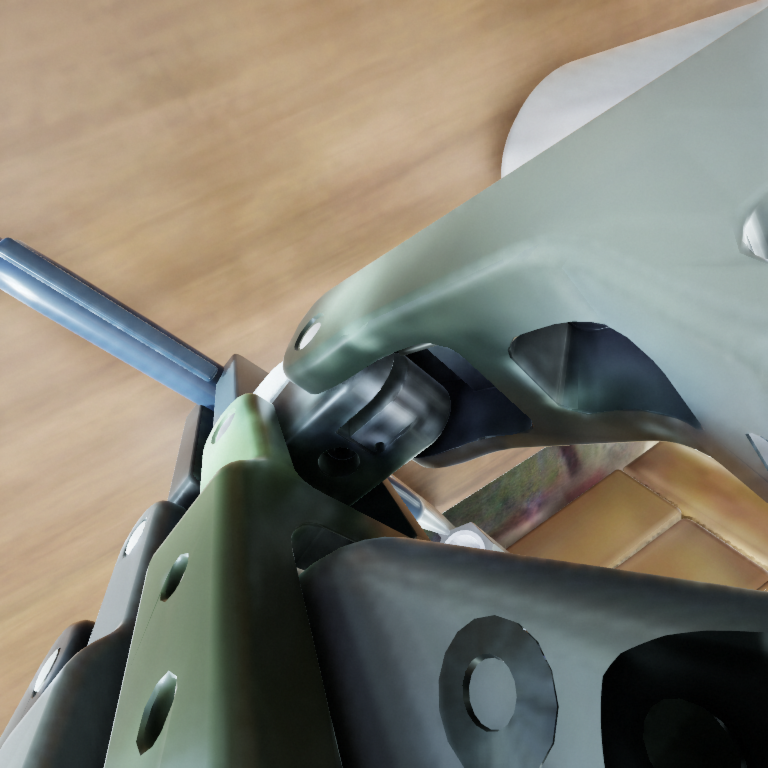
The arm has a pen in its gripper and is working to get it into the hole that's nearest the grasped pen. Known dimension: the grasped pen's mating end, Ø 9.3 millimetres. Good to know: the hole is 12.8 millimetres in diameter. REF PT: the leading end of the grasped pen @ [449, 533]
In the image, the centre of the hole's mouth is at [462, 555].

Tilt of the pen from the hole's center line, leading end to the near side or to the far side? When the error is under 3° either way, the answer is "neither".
Near side
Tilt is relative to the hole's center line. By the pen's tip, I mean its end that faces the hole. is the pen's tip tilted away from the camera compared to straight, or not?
no
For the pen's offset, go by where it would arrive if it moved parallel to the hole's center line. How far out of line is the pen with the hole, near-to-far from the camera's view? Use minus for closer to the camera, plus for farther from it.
+4 mm
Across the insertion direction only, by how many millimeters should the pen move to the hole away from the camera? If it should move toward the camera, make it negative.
-4 mm
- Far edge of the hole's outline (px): [447, 544]
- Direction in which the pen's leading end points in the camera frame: [0.73, 0.55, 0.41]
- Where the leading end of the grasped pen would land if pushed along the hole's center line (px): [458, 540]
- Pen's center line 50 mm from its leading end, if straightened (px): [345, 457]
